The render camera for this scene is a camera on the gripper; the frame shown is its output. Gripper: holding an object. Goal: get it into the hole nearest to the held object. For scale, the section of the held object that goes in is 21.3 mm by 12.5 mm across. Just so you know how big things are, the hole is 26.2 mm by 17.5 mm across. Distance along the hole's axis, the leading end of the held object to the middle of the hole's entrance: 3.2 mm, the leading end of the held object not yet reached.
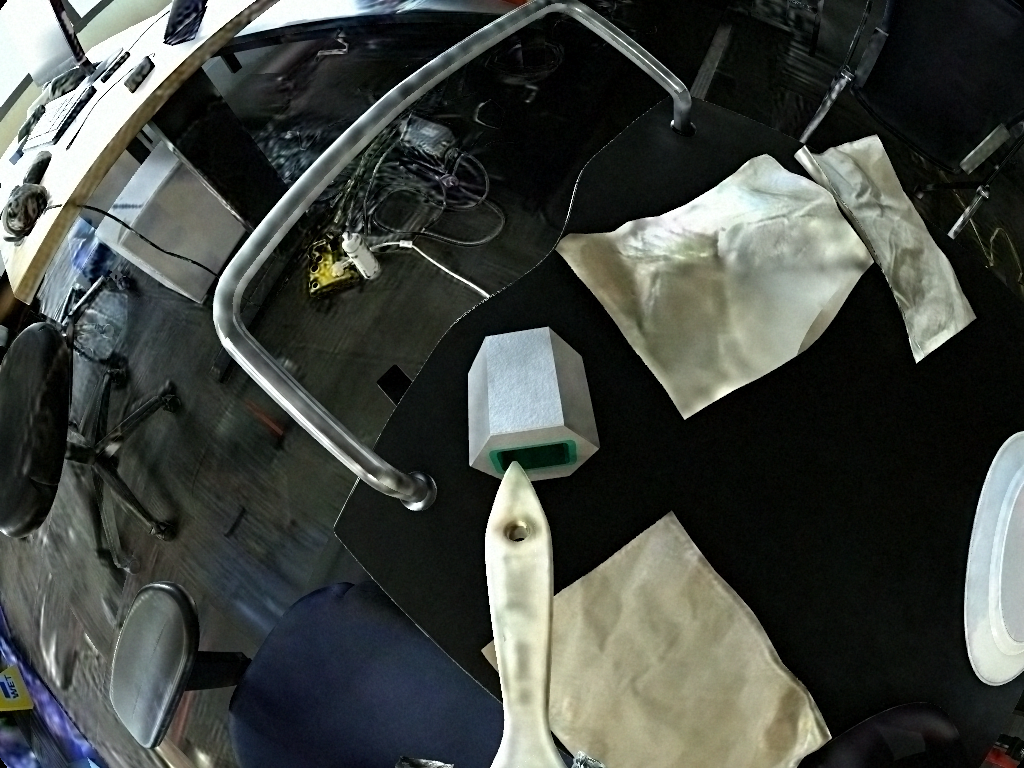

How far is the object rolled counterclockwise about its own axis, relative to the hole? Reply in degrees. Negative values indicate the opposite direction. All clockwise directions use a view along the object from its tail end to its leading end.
-3
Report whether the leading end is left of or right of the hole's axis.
left
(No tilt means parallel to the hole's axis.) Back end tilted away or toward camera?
toward
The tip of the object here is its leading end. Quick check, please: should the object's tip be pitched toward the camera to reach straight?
Yes
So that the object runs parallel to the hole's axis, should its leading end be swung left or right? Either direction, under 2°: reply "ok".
ok
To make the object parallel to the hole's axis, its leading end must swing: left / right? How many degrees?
left, 1°
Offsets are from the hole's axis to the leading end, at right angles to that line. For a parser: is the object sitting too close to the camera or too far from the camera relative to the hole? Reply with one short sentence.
It is too far from the camera.
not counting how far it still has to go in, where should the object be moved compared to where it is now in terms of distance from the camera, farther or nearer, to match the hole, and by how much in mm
nearer, 1.5 mm
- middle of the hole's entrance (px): (534, 458)
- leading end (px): (515, 469)
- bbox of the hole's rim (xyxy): [495, 442, 570, 472]
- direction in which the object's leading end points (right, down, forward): [-0.04, -0.66, 0.75]
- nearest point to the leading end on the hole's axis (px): (535, 465)
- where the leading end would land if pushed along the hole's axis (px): (515, 461)
